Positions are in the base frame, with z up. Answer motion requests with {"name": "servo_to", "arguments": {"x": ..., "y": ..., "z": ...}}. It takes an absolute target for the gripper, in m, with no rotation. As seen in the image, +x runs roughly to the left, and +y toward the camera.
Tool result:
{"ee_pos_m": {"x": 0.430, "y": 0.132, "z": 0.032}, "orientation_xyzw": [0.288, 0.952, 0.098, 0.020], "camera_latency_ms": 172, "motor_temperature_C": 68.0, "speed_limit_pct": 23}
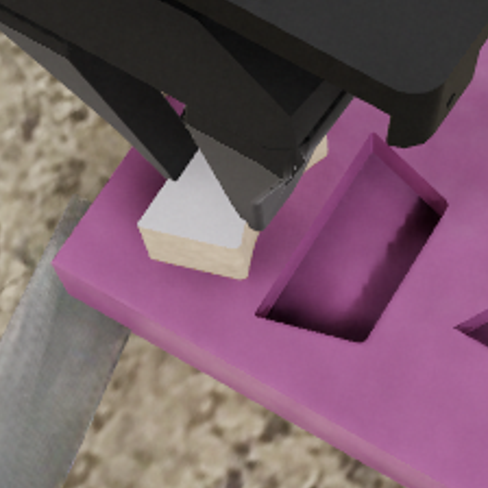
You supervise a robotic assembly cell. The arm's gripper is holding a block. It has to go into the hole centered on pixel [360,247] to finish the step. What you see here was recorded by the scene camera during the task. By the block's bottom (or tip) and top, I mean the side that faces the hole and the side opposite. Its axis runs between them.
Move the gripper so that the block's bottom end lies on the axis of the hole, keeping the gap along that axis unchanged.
{"name": "servo_to", "arguments": {"x": 0.406, "y": 0.146, "z": 0.032}}
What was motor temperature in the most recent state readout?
68.0 C
